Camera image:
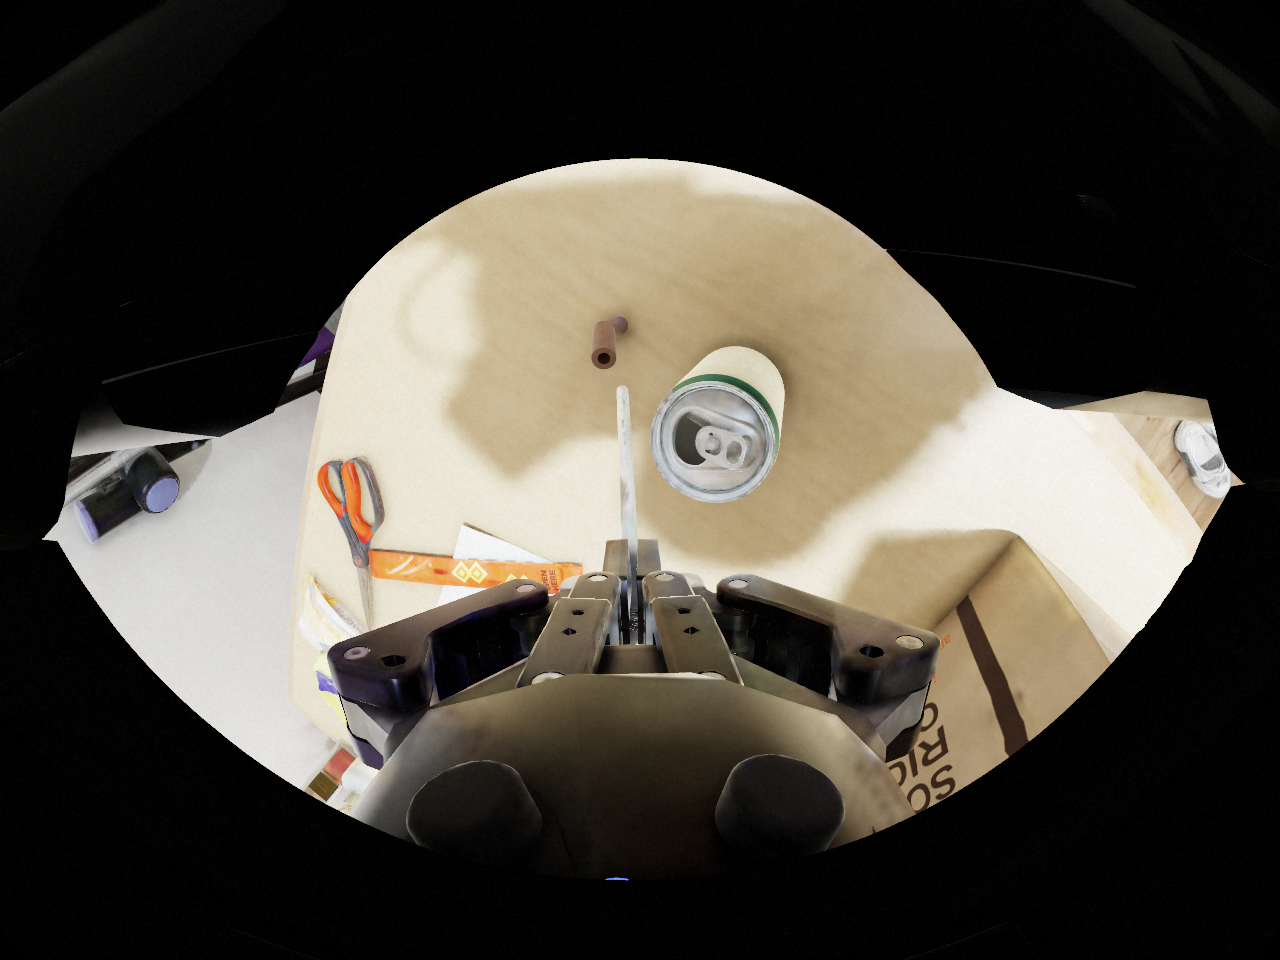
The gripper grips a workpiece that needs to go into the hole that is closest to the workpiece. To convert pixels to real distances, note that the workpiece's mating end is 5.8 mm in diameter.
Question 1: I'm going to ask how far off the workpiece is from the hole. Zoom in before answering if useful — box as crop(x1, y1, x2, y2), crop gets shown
crop(580, 310, 680, 410)
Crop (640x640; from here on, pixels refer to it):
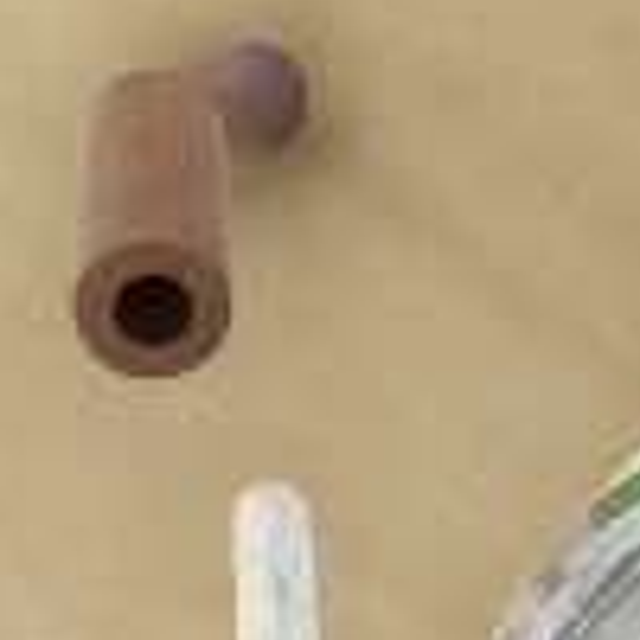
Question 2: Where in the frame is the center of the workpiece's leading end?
(271, 515)
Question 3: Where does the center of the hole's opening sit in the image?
(153, 310)
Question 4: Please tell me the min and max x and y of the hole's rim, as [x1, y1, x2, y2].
[111, 274, 194, 346]
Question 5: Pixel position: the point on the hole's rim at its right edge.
(194, 309)
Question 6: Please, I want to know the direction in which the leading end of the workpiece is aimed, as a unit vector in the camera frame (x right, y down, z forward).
[-0.05, -0.64, 0.77]
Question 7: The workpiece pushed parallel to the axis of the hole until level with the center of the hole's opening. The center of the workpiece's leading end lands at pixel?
(266, 433)
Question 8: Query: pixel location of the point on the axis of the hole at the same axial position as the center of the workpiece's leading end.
(152, 388)
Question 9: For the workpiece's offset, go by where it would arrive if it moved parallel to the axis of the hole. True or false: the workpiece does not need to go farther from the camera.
True
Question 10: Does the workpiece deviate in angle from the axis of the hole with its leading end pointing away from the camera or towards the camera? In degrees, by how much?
0°
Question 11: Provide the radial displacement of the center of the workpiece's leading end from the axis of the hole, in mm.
14.8 mm
